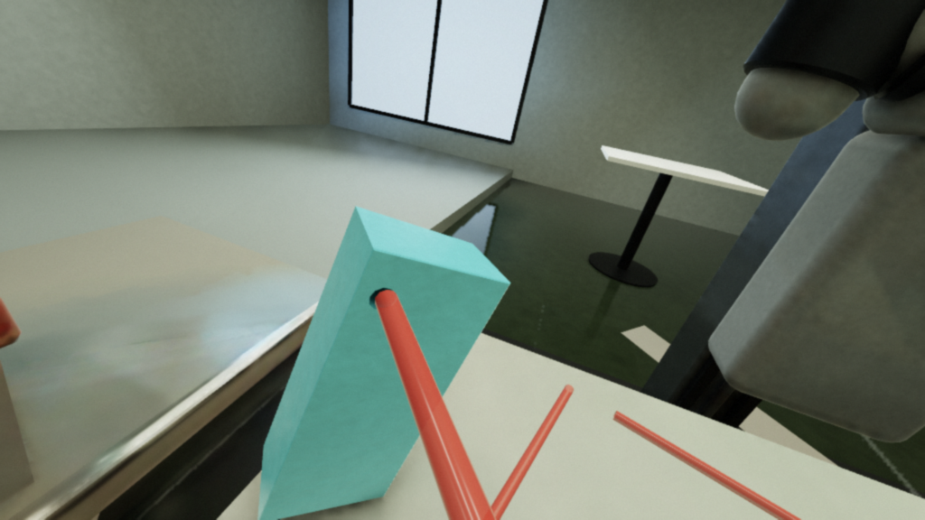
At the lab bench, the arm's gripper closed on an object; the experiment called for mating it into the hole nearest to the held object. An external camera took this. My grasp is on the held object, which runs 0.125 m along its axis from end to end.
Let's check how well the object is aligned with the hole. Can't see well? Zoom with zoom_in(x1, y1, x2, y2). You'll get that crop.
zoom_in(310, 260, 450, 400)
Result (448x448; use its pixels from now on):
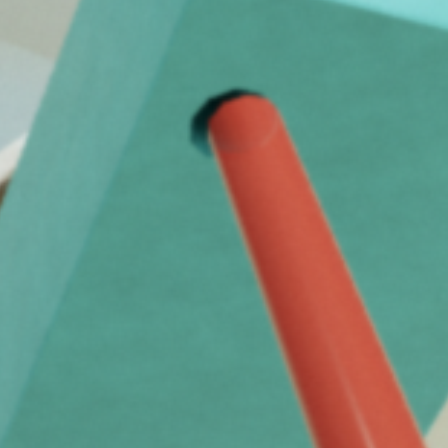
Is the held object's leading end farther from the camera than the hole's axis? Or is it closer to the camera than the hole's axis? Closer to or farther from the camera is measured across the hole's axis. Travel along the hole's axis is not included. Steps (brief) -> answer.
Leading end at (244, 124), hole at (233, 125)
Gap along the axis ≈ 3.3 mm
Pushed straight in, it lands at (234, 100)
Its miss has a component of 22.5 px closer to the camera
Scale that way ≈ 9.95 px/mm
Offset = 22.5 / 9.95 = 2.3 mm
Answer: closer
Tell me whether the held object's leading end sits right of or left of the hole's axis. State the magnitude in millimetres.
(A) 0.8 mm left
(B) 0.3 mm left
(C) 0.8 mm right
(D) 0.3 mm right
C
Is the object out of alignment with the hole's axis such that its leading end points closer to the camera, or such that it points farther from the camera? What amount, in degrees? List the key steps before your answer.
Leading end at (244, 124)
20 mm back along its center line: (320, 320)
If it were straight, that would be at (317, 315)
The difference has a component of 5.5 px farther from the camera
At about 10.83 px/mm, that's 5.5 / 10.83 = 0.5 mm
Its back end leans asin(0.5 / 20) = 1° that way, so its leading end points closer to the camera
Answer: closer, 1°
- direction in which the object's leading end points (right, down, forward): [-0.42, -0.51, 0.75]
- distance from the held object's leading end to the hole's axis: 2.4 mm
